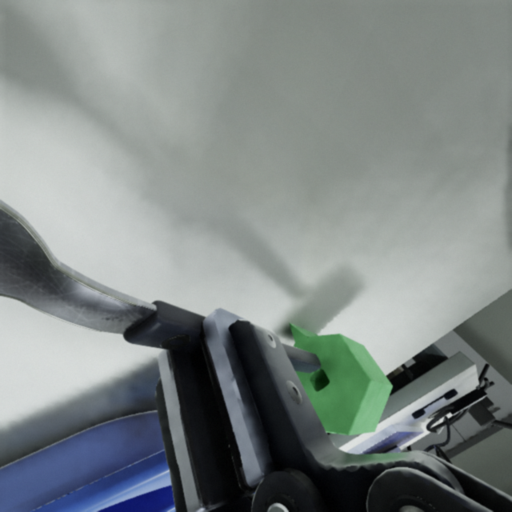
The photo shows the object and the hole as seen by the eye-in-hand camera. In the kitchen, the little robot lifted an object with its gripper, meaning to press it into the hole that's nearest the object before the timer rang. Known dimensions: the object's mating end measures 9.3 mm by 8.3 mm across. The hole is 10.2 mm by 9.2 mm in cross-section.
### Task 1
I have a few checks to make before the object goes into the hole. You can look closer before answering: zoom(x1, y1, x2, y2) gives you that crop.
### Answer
zoom(260, 320, 360, 420)
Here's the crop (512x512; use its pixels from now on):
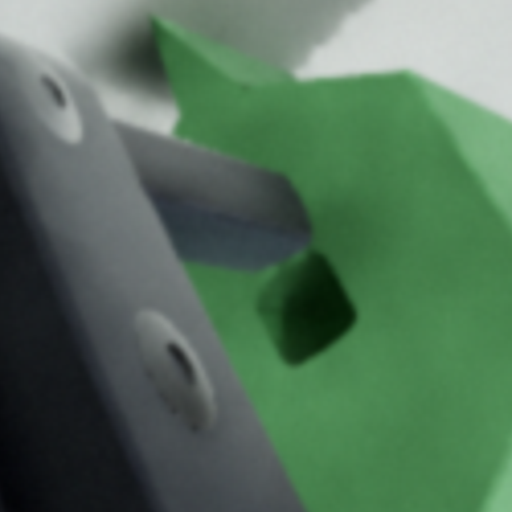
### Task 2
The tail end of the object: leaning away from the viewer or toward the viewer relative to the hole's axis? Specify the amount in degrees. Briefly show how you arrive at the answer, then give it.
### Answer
If it were straight, the object would be seen about 28° from end-on
It's seen about 21° from end-on
Its tail end leans 28 - 21 = 7° toward the viewer, so its leading end points away from the viewer
Answer: 7° toward
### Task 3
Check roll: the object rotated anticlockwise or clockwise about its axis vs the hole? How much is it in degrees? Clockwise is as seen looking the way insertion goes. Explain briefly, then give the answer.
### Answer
Across its leading end, its midline runs from [258, 191] to [288, 259]
Matched to the hole, that would run from [255, 193] to [292, 258]
So it's rolled about 6° clockwise
Answer: 6° clockwise
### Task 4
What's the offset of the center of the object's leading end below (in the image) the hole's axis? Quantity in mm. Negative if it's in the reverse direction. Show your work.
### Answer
Leading end at [273, 225], hole at [303, 307]
Gap along the axis ≈ 7.3 mm
Pushed straight in, it lands at [304, 233]
Its miss has a component of 73.2 px toward the top of the picture
Scale that way ≈ 9.79 px/mm
Offset = 73.2 / 9.79 = 7.5 mm
Answer: -7.5
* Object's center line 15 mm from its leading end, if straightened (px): [201, 206]
